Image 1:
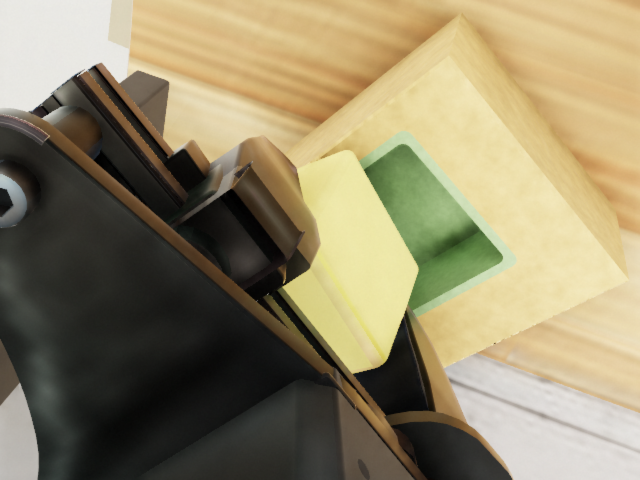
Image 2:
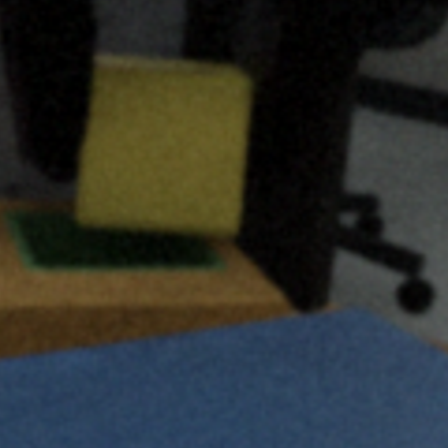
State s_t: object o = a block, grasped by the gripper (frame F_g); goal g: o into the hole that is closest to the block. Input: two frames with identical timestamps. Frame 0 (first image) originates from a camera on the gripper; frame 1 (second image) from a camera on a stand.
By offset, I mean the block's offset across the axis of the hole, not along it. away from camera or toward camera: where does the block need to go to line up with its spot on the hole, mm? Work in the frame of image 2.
toward camera, 11.2 mm

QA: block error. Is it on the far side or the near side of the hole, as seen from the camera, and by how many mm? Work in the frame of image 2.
Far side, 11.2 mm

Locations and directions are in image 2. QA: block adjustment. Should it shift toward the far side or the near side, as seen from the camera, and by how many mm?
Near side, 11.2 mm

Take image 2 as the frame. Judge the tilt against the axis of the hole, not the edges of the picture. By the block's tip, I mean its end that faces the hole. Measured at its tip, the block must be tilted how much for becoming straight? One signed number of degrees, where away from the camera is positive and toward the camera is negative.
+5°

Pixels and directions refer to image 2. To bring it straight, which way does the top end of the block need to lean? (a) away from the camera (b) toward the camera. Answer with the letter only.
b

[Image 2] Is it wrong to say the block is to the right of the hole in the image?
No

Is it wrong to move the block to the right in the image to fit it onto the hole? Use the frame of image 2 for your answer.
Yes

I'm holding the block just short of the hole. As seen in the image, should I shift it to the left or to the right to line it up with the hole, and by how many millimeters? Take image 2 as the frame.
To the left, 8.2 mm
